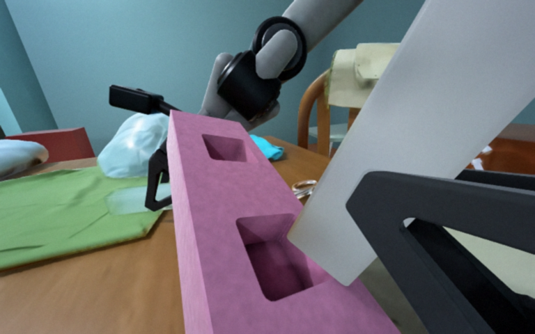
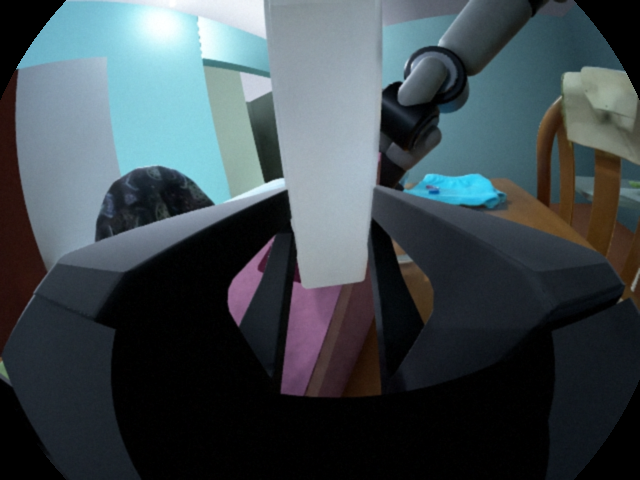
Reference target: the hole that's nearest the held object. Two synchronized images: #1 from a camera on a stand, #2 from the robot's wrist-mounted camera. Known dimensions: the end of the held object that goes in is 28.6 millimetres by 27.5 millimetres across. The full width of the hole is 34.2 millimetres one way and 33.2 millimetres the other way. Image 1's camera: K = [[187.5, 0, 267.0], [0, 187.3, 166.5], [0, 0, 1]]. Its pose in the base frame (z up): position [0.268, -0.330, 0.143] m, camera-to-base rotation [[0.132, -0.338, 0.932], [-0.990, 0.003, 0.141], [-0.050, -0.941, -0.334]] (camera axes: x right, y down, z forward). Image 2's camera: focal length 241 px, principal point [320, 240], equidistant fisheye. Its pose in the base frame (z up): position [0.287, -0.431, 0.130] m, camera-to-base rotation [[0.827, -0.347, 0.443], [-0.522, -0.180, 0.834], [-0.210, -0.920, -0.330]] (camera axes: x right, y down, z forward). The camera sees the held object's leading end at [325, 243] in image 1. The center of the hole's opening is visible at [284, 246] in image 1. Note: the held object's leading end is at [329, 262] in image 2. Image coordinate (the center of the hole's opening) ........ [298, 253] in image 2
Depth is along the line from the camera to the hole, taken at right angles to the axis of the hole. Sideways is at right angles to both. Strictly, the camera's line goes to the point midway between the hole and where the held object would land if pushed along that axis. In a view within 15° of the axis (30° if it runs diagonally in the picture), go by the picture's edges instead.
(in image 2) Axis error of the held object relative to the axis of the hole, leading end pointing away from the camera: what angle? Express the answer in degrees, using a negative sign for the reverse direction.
-2
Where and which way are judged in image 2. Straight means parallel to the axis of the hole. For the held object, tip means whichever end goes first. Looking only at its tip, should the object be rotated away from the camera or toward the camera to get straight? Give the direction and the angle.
Away from the camera, 2°
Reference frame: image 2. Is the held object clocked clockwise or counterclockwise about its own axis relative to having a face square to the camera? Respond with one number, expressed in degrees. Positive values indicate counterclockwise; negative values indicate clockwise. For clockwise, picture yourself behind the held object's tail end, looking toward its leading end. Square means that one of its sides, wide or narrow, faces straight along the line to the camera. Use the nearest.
8
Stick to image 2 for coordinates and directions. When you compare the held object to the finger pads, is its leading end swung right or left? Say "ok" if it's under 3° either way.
ok
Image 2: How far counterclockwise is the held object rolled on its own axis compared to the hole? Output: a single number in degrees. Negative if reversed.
27
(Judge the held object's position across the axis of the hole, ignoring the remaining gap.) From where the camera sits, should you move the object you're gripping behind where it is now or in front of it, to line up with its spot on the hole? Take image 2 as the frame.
Behind
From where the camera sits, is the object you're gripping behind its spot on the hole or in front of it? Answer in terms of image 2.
In front
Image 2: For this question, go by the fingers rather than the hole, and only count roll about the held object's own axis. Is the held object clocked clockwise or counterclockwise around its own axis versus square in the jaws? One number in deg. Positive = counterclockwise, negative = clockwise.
11
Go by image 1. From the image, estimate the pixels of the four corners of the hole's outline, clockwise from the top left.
[233, 218], [293, 211], [338, 276], [268, 307]
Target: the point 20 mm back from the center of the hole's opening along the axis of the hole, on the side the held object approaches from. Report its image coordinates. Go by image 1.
[305, 212]
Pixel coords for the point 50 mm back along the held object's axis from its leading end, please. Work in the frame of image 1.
[399, 140]
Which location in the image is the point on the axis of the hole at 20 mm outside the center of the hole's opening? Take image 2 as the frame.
[292, 222]
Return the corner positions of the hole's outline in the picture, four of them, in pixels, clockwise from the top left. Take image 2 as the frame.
[282, 226], [338, 236], [318, 287], [254, 271]
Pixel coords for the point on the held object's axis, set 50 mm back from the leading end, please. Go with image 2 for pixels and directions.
[324, 159]
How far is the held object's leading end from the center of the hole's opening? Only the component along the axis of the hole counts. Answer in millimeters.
3.5 mm
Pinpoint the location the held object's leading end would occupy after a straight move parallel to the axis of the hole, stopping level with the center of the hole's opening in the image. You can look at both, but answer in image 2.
[329, 267]
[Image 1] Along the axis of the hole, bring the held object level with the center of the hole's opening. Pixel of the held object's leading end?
[321, 248]
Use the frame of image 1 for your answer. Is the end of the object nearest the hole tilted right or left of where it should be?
right
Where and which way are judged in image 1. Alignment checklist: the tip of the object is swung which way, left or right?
right
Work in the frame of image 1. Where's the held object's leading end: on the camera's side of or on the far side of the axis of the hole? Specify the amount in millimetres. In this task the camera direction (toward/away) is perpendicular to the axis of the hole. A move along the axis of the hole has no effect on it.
Far side, 14.0 mm
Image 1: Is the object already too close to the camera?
No
